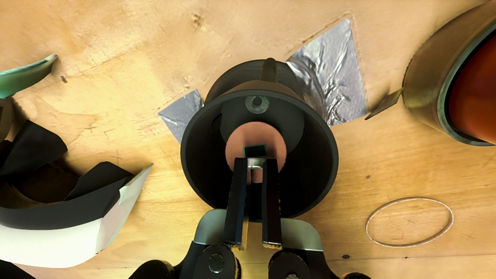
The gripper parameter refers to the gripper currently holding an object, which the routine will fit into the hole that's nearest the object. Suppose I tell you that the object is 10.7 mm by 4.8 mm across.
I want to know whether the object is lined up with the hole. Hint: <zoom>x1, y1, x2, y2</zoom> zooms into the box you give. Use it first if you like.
<zoom>220, 110, 320, 210</zoom>
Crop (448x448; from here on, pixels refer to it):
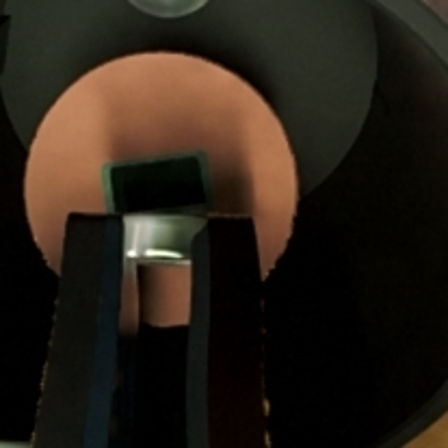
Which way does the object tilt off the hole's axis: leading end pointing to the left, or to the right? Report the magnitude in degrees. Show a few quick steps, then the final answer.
Leading end at (172, 249)
20 mm back along its center line: (166, 239)
If it were straight, that would be at (158, 273)
The difference has a component of 7.9 px to the right
At about 8.75 px/mm, that's 7.9 / 8.75 = 0.9 mm
Its rear end leans asin(0.9 / 20) = 3° that way, so its leading end points to the left
Final answer: Left, 3°
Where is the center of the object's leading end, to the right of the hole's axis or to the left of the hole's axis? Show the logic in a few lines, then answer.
Leading end at (172, 249), hole at (156, 187)
Gap along the axis ≈ 5.9 mm
Pushed straight in, it lands at (175, 244)
Its miss has a component of 18.4 px to the right
Scale that way ≈ 6.59 px/mm
Offset = 18.4 / 6.59 = 2.8 mm
Final answer: Right
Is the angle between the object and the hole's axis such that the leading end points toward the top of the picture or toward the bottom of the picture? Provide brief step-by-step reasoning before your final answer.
Leading end at (172, 249)
20 mm back along its center line: (166, 239)
If it were straight, that would be at (158, 273)
The difference has a component of 33.1 px toward the top of the picture
At about 8.83 px/mm, that's 33.1 / 8.83 = 3.7 mm
Its rear end leans asin(3.7 / 20) = 11° that way, so its leading end points toward the bottom of the picture
Final answer: Down
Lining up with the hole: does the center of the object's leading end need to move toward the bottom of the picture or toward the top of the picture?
Up
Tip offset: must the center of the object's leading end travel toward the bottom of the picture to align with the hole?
No
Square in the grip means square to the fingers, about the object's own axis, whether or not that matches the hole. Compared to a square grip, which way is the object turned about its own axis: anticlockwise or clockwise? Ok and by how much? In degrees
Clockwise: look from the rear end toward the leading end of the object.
Clockwise, 2°
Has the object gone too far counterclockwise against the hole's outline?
No
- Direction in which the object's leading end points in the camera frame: [0.10, 0.22, 0.97]
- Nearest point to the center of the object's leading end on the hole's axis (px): (152, 189)
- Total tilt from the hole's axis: 11°
